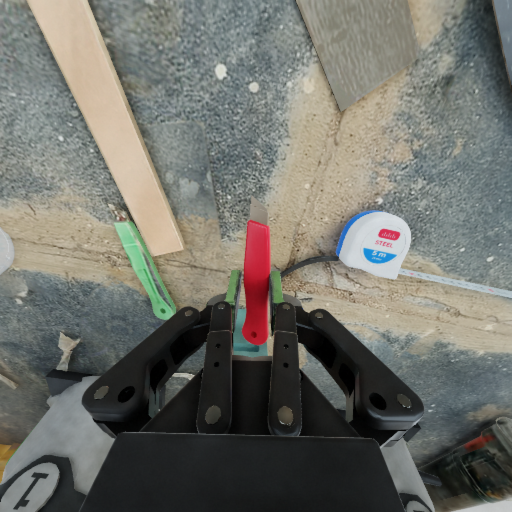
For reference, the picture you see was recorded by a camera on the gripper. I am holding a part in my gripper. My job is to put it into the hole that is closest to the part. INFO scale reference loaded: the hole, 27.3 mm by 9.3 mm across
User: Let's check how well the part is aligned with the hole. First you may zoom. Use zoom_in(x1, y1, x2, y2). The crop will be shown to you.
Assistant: zoom_in(210, 260, 330, 380)
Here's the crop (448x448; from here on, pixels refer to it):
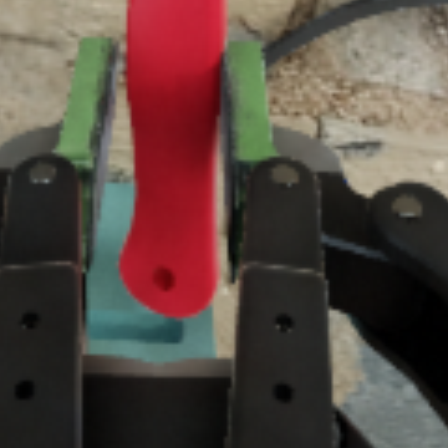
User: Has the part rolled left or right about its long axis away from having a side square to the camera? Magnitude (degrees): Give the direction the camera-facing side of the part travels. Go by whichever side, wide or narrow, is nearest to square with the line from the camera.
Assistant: 19 degrees left
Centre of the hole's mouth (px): (133, 326)
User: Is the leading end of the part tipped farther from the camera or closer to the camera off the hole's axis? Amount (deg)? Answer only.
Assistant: 0 degrees
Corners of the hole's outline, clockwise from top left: (84, 309), (183, 314), (185, 344), (81, 338)
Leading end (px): (167, 307)
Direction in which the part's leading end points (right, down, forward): [-0.02, 0.92, 0.40]
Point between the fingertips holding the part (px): (169, 81)
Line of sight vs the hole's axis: 41 degrees
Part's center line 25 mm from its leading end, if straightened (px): (176, 234)
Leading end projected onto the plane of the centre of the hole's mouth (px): (165, 328)
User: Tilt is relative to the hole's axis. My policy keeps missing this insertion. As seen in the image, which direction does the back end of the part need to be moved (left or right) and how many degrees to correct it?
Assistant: Right, 4 degrees
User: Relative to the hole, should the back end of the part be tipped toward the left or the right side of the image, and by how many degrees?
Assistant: Toward the right side, 4 degrees
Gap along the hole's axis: 7.6 mm
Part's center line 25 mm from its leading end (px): (168, 234)
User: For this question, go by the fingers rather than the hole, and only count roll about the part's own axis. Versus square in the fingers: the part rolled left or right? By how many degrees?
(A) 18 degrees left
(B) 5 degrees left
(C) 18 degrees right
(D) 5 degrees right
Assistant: A
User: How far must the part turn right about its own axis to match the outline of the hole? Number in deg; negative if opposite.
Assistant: +20
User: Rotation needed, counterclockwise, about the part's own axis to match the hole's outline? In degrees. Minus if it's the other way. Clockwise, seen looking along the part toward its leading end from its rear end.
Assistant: +20
